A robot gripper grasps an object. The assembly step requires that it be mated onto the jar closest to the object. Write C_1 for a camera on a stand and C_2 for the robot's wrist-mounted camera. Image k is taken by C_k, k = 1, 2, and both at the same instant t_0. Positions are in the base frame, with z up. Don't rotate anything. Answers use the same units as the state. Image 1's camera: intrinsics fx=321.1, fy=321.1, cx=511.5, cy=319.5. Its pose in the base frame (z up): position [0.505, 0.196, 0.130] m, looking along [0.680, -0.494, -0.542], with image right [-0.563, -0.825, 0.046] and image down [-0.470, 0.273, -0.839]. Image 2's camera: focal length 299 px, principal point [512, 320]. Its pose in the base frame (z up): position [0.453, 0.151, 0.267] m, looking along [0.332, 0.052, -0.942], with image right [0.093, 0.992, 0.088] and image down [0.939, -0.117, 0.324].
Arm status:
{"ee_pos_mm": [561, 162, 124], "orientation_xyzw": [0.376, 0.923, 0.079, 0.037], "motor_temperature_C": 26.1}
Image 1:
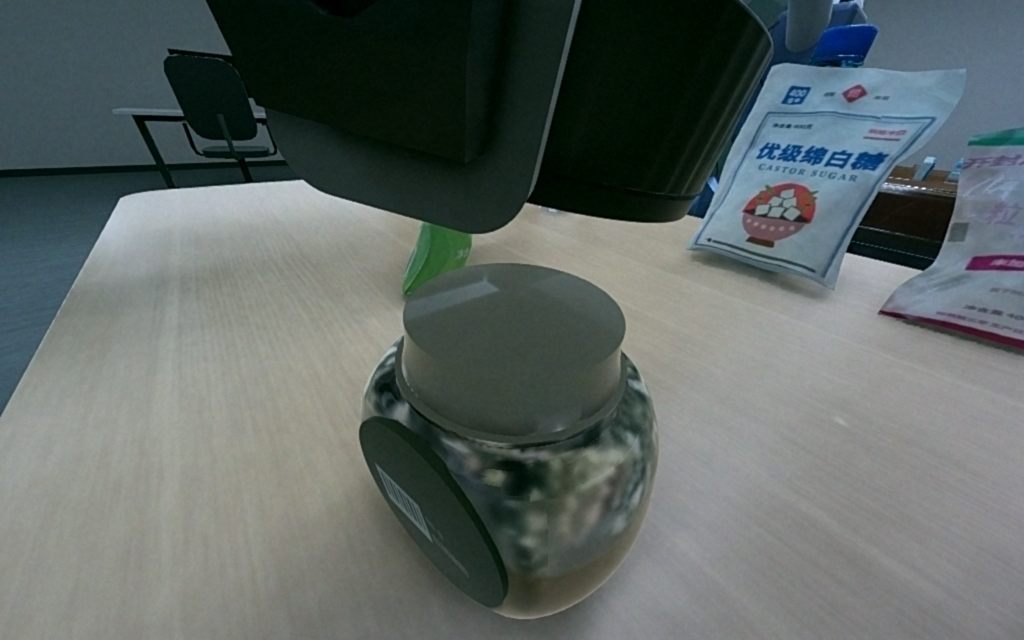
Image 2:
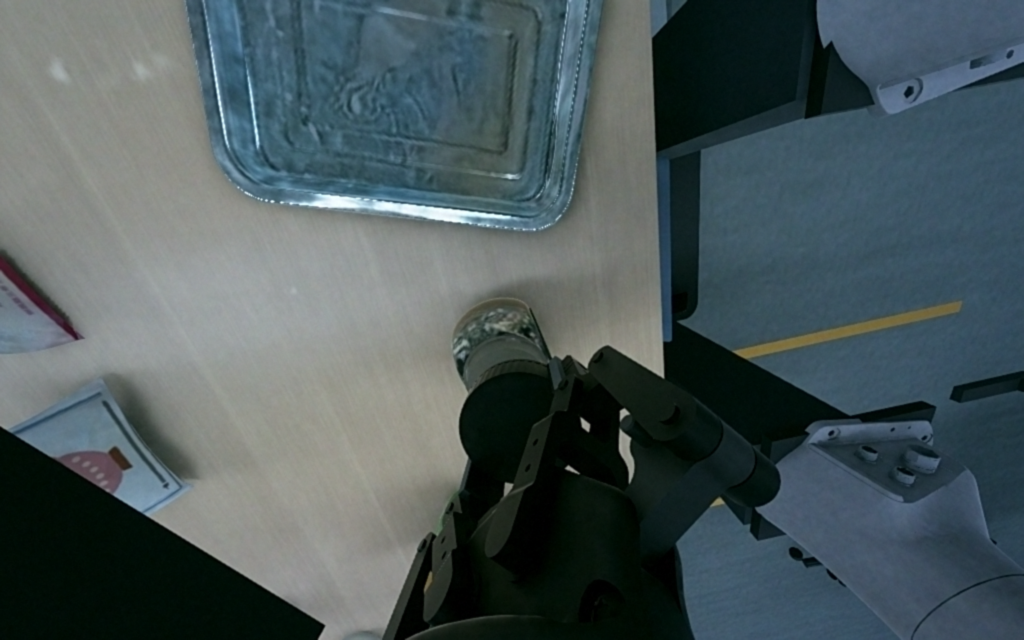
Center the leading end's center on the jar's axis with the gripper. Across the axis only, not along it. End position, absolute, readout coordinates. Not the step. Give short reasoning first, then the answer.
Now at [561, 162, 124]
Move by [4, -5, 0]
x: 561 + 4 = 565
y: 162 - 5 = 157
z: 124 + 0 = 124
Answer: [565, 157, 124]
